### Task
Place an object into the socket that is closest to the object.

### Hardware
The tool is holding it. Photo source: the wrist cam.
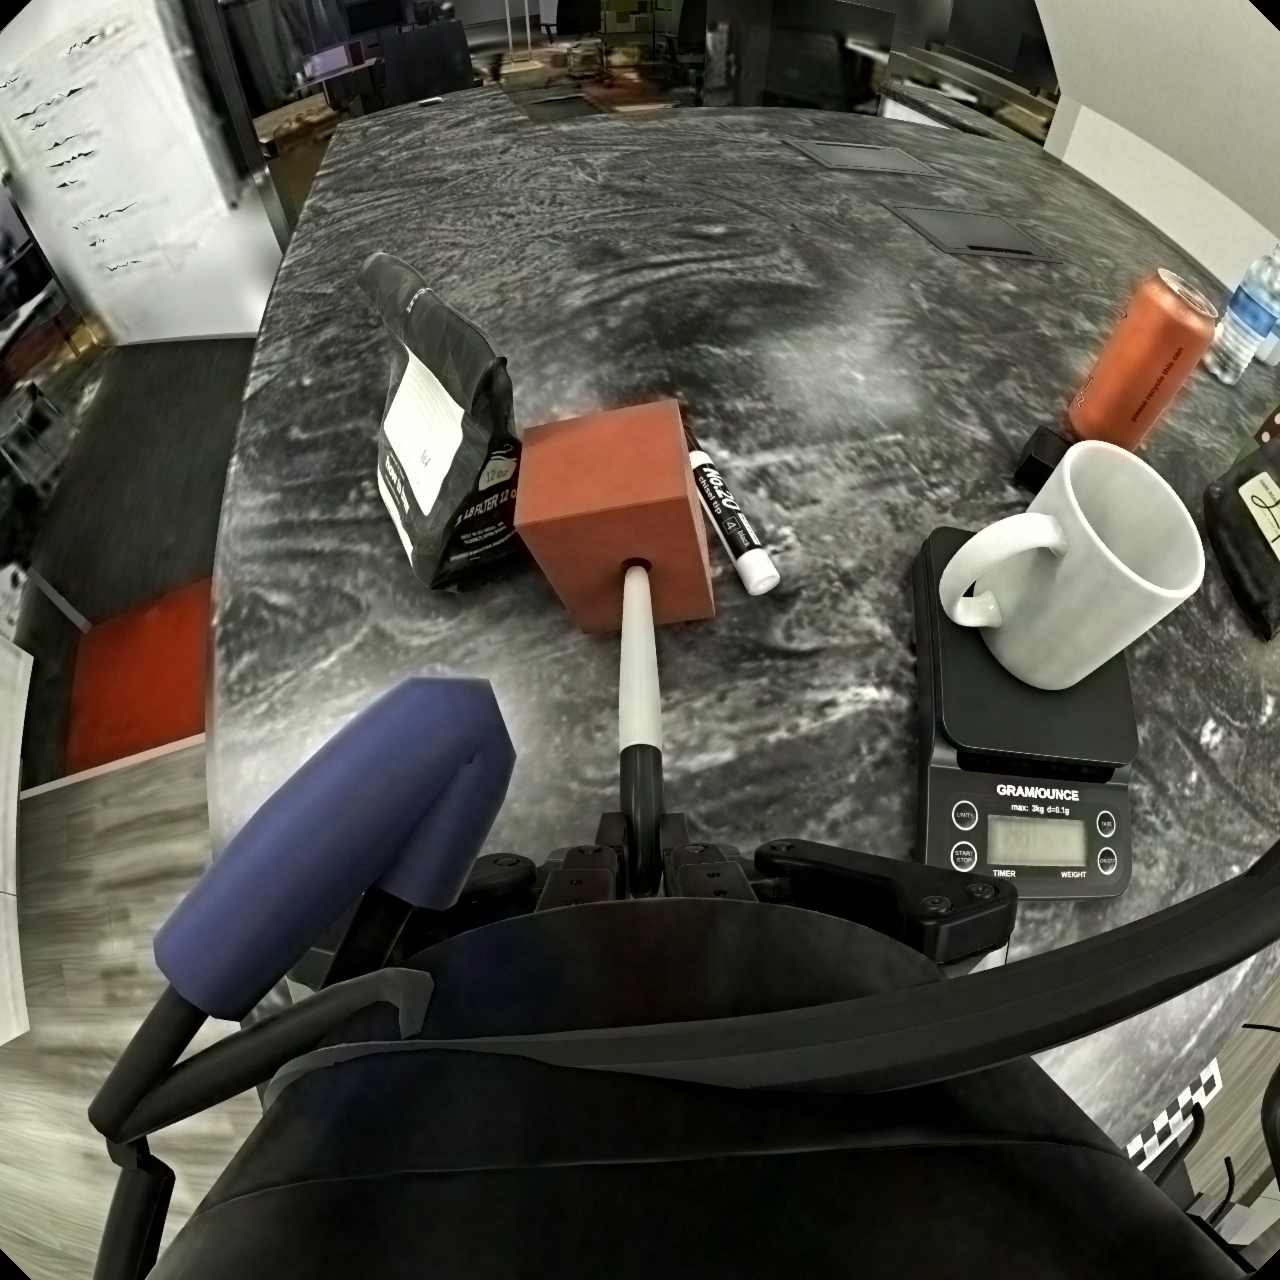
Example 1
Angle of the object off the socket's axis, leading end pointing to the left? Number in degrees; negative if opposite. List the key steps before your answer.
Leading end at [636, 570]
50 mm back along its center line: [638, 664]
If it were straight, that would be at [640, 681]
The difference has a component of 1.5 px to the left
At about 2.72 px/mm, that's 1.5 / 2.72 = 0.6 mm
Its rear end leans asin(0.6 / 50) = 1° that way, so its leading end points to the right
Final answer: -1
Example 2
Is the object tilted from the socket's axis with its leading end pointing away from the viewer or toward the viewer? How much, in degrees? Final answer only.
away, 14°
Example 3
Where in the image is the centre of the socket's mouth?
[635, 566]
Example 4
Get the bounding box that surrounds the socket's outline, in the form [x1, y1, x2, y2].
[619, 557, 651, 575]
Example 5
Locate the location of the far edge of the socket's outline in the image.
[636, 575]
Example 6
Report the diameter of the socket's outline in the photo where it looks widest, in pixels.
32 px
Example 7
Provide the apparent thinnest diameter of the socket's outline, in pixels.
18 px
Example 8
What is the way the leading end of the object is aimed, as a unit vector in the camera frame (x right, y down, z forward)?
[-0.02, -0.75, 0.66]
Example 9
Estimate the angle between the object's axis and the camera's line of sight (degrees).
42°
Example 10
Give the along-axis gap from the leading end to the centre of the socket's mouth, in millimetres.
1.7 mm
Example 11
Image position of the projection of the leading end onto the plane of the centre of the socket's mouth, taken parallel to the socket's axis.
[636, 567]
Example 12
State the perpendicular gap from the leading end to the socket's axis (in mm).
0.4 mm
